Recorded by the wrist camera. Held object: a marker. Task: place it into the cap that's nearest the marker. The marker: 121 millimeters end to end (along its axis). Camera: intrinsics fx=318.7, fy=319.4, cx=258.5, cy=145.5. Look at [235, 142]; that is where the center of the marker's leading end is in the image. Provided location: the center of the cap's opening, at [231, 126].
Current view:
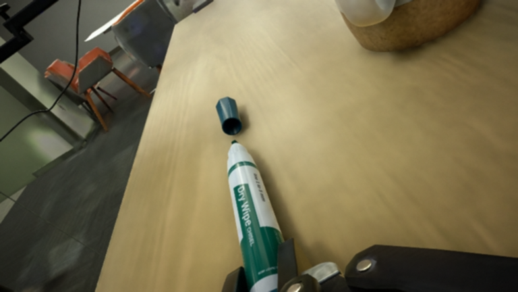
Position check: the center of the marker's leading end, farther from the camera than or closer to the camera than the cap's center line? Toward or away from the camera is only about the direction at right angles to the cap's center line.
Farther
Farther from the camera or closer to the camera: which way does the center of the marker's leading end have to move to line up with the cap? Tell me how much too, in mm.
1.8 mm closer
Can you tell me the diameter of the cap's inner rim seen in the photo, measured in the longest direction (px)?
18
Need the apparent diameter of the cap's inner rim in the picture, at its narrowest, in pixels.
16
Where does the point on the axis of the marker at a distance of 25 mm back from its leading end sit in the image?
[240, 163]
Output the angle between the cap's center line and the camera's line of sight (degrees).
28
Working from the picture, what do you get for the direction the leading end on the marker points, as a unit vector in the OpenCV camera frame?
[-0.20, -0.50, 0.84]
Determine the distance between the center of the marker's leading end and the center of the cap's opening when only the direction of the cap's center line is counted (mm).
19.3
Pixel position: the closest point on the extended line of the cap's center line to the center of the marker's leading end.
[235, 139]
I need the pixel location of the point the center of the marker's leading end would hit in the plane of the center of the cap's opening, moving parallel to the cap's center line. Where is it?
[231, 128]
